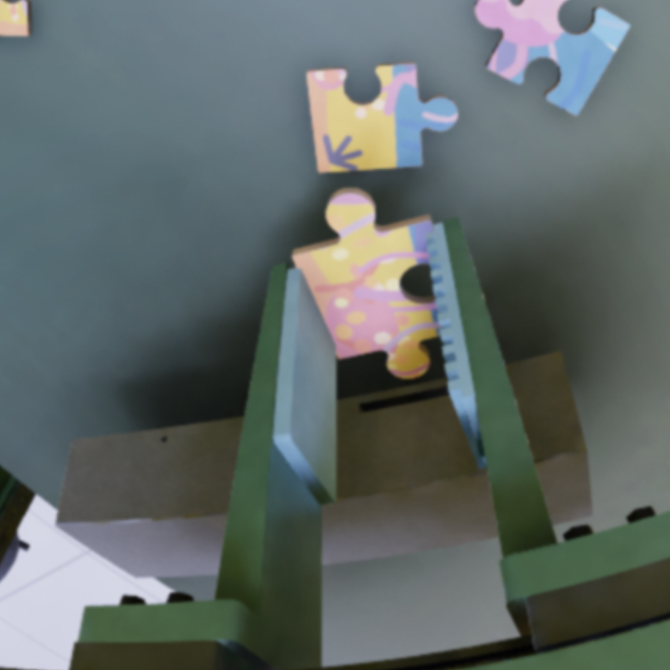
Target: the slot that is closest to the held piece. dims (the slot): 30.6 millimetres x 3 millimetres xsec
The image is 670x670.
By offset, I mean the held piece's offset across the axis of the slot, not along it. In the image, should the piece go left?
Yes
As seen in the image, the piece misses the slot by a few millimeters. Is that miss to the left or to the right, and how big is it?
To the right, 2.6 mm
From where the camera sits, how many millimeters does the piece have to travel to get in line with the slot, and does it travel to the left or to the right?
2.6 mm, to the left
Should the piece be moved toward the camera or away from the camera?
away from the camera
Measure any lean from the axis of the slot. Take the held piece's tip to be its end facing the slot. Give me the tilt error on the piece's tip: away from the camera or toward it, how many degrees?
Toward the camera, 13°
